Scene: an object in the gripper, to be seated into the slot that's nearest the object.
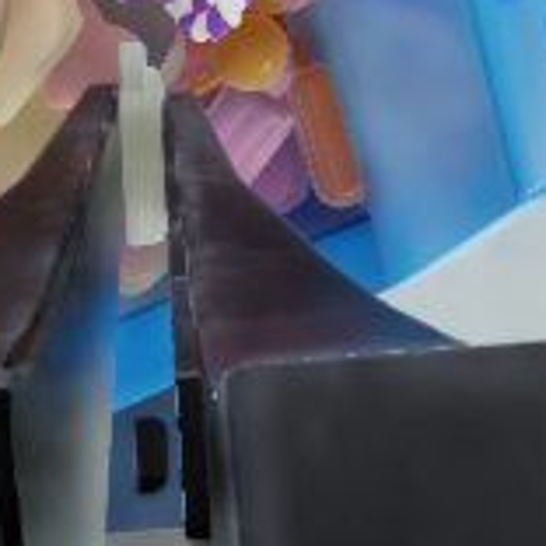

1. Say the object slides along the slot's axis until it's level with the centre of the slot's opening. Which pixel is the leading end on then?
(159, 447)
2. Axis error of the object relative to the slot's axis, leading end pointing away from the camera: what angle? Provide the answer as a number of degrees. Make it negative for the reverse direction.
-8
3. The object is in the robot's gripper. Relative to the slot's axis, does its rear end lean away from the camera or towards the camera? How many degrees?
Away, 8°
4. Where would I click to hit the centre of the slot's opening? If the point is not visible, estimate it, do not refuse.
(151, 453)
